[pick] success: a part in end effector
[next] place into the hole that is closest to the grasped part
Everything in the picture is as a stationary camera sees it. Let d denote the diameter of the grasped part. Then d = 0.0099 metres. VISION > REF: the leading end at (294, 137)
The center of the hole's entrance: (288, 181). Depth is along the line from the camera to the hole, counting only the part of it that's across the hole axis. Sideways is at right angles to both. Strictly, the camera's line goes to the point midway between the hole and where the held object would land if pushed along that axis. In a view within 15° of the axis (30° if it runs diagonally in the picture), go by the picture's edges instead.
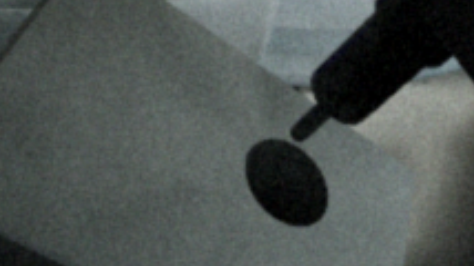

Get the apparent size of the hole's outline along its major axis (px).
99
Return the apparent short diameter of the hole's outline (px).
69
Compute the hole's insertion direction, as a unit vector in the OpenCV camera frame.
[-0.66, 0.49, 0.56]
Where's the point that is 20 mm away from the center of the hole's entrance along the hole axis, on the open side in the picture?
(390, 98)
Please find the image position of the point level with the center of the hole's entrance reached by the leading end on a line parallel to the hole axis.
(267, 160)
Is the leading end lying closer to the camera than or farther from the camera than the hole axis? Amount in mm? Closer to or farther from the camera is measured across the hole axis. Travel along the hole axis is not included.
0 mm
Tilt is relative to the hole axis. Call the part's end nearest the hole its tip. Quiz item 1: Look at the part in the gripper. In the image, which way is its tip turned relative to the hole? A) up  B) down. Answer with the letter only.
B
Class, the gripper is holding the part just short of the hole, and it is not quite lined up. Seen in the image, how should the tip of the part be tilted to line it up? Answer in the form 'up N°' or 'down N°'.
up 2°
